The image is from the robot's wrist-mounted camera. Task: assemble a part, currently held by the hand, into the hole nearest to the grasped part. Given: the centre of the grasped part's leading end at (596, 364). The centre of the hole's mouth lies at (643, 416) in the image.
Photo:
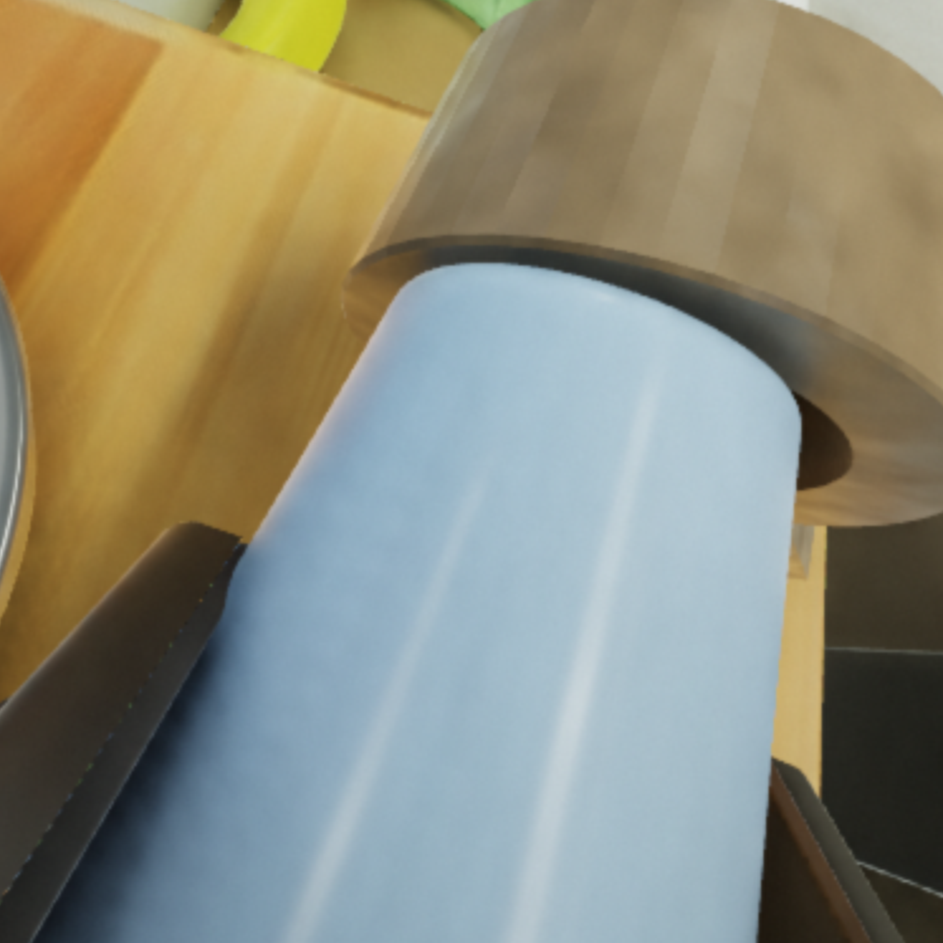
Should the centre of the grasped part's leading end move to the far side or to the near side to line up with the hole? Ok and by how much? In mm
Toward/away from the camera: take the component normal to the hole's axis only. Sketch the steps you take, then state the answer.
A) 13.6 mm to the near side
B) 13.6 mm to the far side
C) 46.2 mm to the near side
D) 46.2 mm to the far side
Leading end at (596, 364), hole at (643, 416)
Gap along the axis ≈ 1.1 mm
Pushed straight in, it lands at (600, 353)
Its miss has a component of 46.5 px to the near side
Scale that way ≈ 3.42 px/mm
Offset = 46.5 / 3.42 = 13.6 mm
Answer: B
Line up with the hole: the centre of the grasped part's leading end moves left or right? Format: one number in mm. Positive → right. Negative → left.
+5.8
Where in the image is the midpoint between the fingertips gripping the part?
(447, 764)
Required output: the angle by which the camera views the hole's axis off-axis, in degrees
72°
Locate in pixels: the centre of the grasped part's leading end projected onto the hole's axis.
(641, 425)
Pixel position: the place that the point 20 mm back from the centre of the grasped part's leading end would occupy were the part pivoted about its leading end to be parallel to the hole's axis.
(522, 602)
